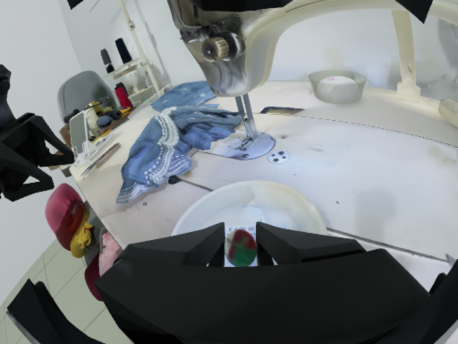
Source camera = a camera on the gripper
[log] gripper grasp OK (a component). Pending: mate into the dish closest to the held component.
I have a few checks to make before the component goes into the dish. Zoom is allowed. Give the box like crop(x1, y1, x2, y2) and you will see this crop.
crop(80, 64, 360, 344)
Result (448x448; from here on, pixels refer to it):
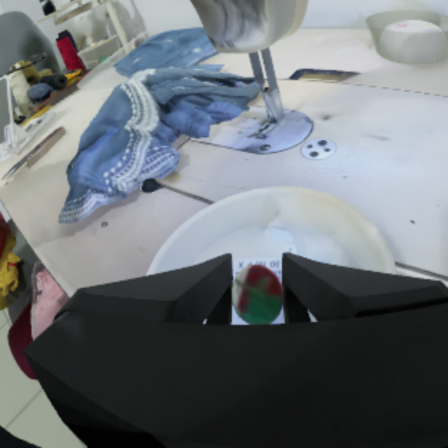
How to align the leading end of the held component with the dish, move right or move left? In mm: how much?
Right, 4.5 mm
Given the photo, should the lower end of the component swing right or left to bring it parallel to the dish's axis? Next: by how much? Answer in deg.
Right, 8 degrees
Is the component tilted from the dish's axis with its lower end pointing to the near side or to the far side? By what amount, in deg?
Far side, 11 degrees
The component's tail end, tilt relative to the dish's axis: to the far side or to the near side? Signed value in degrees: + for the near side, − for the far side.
+11
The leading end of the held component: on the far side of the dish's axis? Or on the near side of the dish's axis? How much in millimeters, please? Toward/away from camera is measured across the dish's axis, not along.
Near side, 11.6 mm
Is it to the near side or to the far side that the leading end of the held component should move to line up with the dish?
Far side
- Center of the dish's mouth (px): (260, 275)
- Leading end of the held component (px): (257, 298)
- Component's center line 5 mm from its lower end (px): (257, 293)
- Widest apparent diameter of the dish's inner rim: 245 px
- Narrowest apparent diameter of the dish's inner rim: 202 px
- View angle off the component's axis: 22 degrees
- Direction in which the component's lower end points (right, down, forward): [0.05, 0.70, 0.72]
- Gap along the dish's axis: 3.2 mm
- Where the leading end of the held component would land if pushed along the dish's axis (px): (259, 302)
